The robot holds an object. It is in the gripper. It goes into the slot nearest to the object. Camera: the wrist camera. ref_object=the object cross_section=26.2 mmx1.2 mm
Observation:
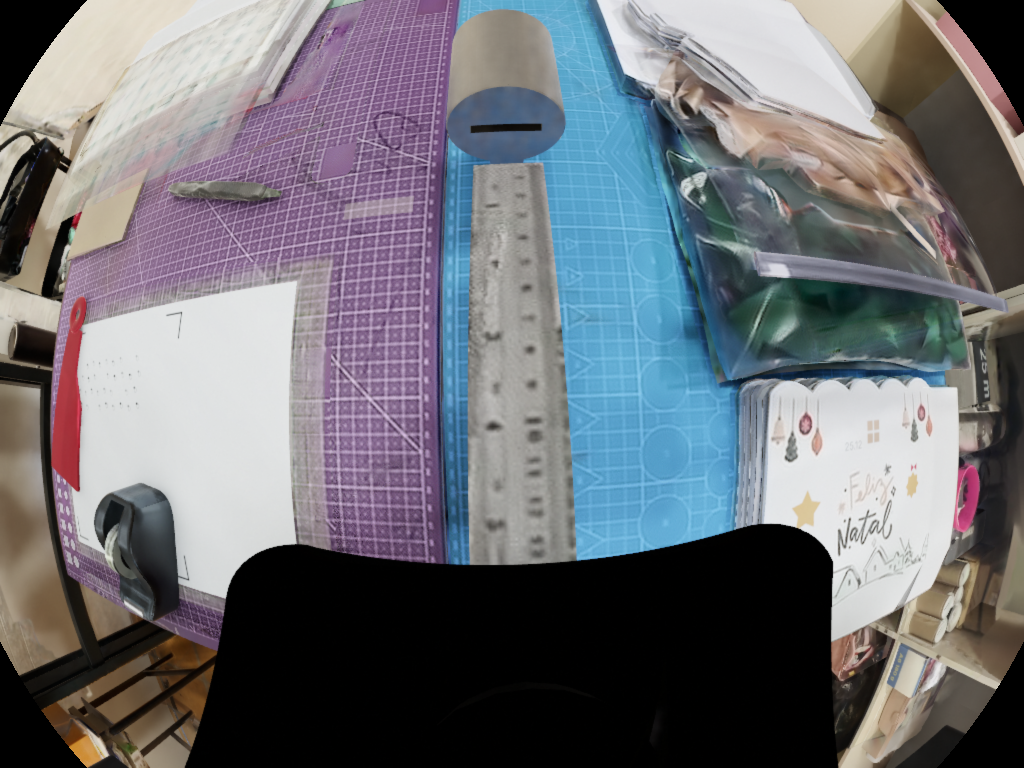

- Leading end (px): [508, 164]
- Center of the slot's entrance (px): [506, 127]
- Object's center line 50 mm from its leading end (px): [512, 268]
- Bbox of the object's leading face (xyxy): [473, 162, 543, 167]
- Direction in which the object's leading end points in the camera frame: [-0.03, -0.95, 0.32]
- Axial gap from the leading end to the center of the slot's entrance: 24 mm
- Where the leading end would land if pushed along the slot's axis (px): [506, 121]

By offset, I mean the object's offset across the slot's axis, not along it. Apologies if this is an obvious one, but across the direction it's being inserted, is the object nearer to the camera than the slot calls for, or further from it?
nearer

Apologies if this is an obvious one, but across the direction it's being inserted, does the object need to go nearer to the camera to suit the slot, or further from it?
further

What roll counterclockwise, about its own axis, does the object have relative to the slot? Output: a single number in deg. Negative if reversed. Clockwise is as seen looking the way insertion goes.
1

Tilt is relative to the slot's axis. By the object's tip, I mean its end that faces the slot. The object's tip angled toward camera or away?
away

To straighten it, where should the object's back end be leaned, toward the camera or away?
It should be leaned away from the camera.
